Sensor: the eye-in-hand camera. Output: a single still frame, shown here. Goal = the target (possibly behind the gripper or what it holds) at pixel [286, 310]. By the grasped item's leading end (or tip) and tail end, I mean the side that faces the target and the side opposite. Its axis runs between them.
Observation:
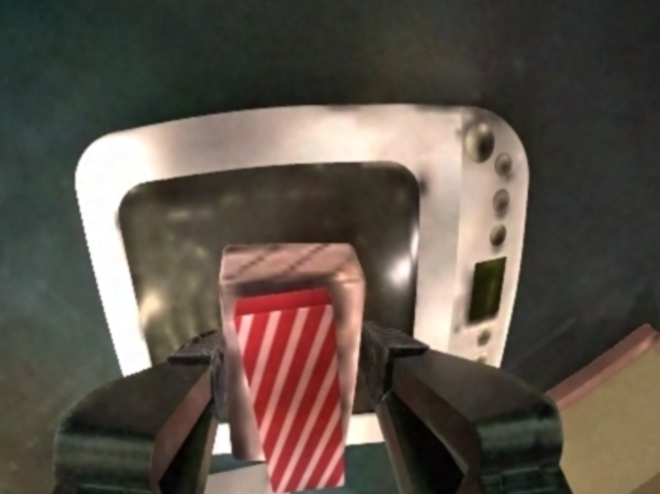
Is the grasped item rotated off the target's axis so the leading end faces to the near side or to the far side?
near side

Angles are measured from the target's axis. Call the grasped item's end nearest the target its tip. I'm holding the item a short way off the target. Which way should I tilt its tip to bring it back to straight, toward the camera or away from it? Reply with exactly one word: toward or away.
away

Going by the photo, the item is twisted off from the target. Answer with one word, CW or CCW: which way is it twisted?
CW

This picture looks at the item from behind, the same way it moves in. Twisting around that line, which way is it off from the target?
Clockwise.

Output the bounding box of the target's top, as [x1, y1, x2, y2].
[64, 104, 474, 457]

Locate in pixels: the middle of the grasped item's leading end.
(288, 342)

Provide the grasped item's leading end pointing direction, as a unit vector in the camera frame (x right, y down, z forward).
[-0.01, -0.57, 0.82]

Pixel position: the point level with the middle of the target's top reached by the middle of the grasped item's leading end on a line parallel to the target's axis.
(283, 293)

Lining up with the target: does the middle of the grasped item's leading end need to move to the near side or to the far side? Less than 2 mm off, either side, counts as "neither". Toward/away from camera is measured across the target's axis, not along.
far side

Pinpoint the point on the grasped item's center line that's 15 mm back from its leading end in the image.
(290, 373)

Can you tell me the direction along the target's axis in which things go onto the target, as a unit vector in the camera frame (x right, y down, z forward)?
[0.00, -0.48, 0.87]

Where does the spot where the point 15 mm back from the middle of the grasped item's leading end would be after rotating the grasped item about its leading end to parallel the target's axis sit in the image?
(290, 369)
